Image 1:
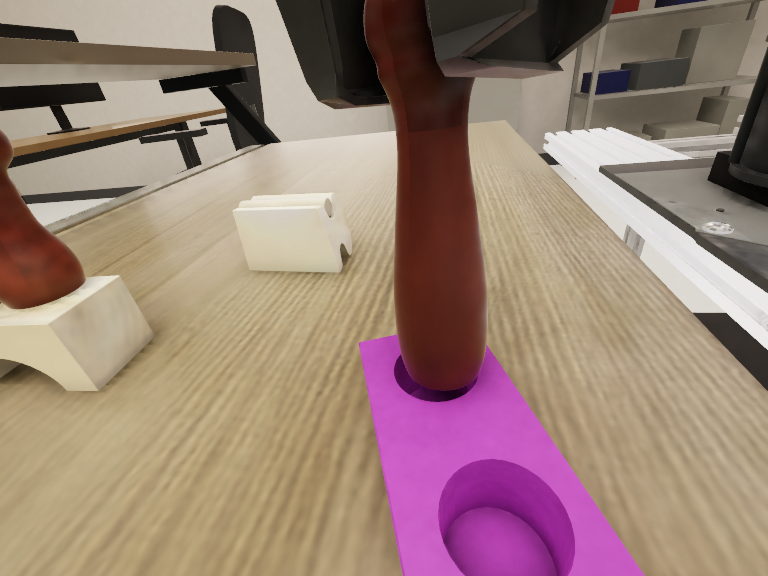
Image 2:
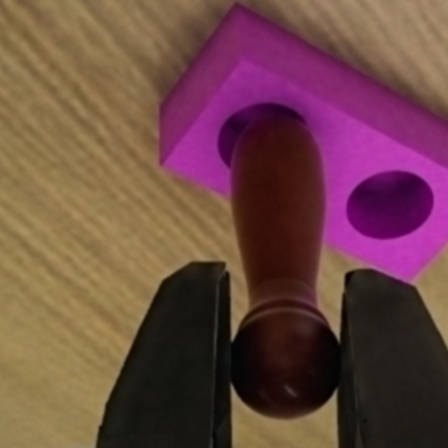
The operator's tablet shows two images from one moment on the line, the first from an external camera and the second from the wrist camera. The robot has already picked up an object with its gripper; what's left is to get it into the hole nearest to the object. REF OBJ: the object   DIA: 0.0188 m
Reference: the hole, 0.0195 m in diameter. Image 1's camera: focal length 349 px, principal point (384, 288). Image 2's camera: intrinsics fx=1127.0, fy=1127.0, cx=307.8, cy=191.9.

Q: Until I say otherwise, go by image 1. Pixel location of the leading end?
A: (443, 366)
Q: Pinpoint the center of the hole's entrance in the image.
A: (435, 368)
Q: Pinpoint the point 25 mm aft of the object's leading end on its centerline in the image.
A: (438, 263)
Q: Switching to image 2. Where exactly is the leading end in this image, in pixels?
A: (276, 147)
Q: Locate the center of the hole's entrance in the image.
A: (264, 142)
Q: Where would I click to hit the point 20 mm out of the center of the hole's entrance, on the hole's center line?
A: (272, 203)
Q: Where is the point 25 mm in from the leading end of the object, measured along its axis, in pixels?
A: (279, 220)
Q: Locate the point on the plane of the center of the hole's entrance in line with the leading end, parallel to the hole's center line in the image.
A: (275, 142)
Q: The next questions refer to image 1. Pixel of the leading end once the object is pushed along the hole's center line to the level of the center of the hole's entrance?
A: (443, 372)
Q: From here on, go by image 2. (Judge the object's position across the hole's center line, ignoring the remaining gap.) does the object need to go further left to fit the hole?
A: yes
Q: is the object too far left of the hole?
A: no
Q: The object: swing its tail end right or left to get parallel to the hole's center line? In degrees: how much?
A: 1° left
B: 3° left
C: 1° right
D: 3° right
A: D
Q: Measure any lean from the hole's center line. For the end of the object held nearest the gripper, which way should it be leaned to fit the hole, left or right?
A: right
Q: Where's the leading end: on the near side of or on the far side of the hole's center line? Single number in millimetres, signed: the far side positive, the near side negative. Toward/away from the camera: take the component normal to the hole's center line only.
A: 0.3
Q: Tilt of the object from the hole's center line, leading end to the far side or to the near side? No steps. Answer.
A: far side
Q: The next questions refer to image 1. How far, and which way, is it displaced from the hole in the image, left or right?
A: 1.7 mm right
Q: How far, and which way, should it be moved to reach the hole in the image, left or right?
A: 1.7 mm left
